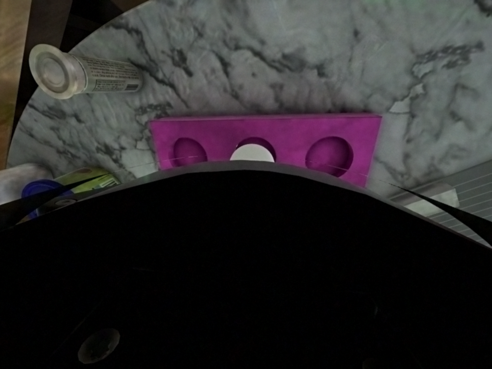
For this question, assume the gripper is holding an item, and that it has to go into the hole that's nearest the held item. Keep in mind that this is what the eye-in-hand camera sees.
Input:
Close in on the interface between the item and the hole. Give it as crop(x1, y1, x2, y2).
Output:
crop(190, 100, 290, 200)
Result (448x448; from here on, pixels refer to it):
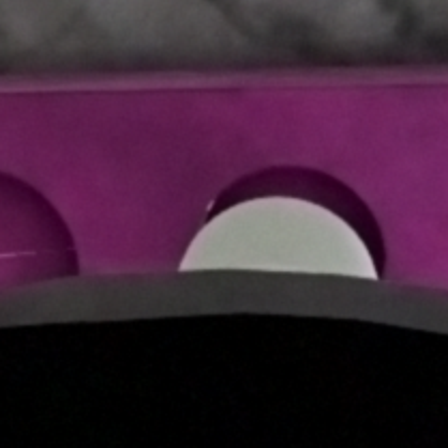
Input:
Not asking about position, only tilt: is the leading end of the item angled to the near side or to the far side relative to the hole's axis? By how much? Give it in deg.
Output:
2° to the far side
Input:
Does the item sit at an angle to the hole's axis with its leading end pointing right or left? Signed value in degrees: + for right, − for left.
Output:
-6
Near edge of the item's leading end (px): [309, 200]
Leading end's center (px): [276, 295]
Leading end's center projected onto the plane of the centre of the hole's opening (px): [285, 270]
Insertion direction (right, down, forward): [0.15, -0.43, 0.89]
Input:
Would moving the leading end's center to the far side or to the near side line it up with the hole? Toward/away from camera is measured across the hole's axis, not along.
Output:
Near side
